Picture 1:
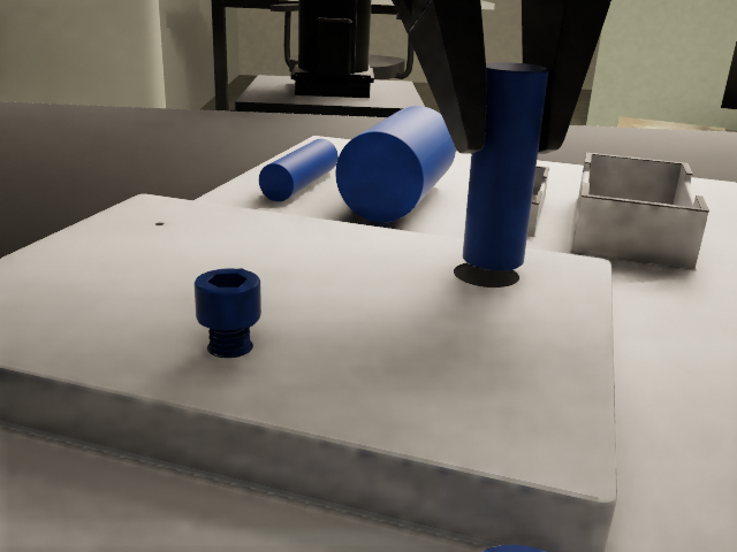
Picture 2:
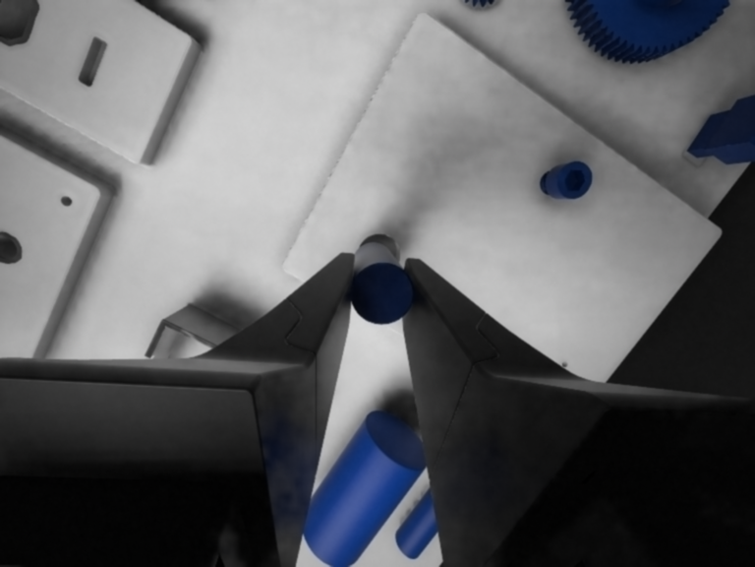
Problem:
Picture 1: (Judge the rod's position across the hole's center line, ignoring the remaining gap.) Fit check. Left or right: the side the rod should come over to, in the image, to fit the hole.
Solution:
Left
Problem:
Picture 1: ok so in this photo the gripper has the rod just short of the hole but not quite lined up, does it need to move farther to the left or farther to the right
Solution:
farther to the left
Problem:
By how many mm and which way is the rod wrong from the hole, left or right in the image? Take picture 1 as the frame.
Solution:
1.3 mm right
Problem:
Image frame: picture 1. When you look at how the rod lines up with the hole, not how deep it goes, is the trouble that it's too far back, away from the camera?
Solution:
Yes
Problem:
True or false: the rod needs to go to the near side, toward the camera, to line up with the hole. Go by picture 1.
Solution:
True
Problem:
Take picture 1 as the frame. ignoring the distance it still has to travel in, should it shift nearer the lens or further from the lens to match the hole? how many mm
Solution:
nearer the lens, 3.4 mm
